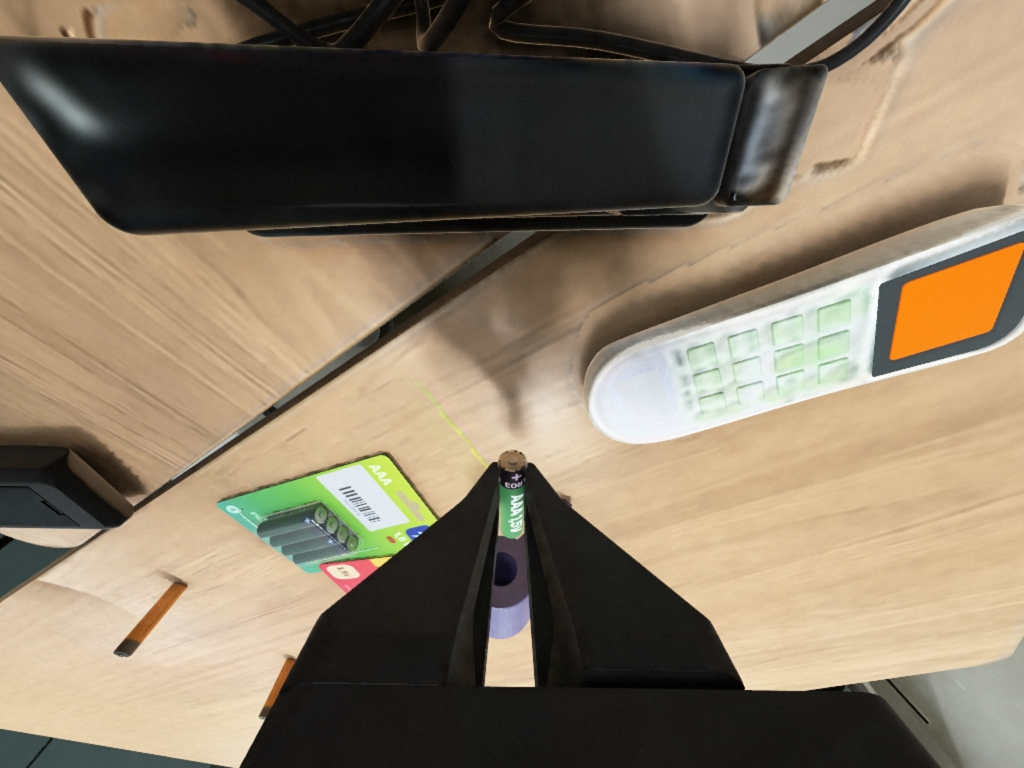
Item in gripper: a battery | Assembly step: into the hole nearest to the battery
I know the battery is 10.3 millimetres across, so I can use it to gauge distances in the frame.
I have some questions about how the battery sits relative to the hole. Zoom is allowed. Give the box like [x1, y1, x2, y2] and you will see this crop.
[390, 440, 570, 620]
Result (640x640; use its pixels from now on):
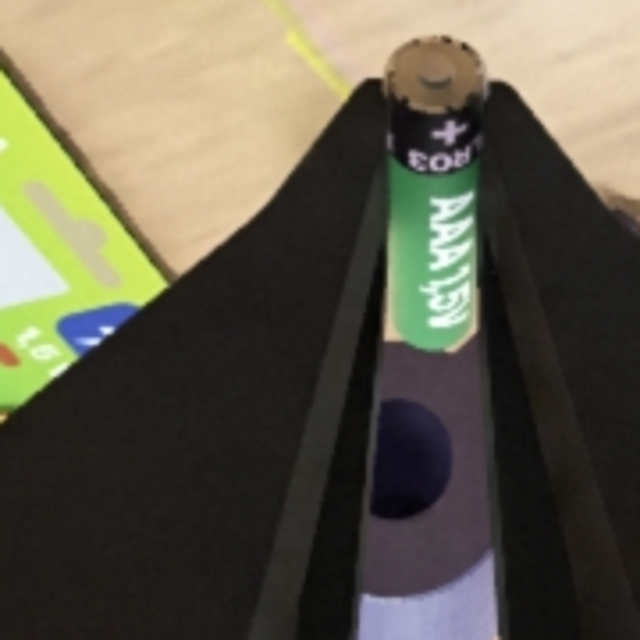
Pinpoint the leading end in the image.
x=432, y=310
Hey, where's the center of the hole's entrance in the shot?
x=395, y=456
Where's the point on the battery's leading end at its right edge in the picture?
x=475, y=310
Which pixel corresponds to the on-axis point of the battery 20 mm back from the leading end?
x=433, y=213
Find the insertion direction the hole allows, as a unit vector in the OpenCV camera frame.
[-0.01, 0.85, 0.53]
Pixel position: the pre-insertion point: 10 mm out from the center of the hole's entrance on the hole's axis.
x=395, y=417
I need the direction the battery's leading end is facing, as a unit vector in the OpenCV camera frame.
[-0.01, 0.81, 0.59]
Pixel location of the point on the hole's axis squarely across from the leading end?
x=394, y=306
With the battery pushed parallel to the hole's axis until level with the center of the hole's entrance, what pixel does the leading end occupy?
x=429, y=460
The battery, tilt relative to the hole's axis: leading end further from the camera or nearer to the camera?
further
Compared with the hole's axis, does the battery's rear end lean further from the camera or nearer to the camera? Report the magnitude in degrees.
4 degrees nearer
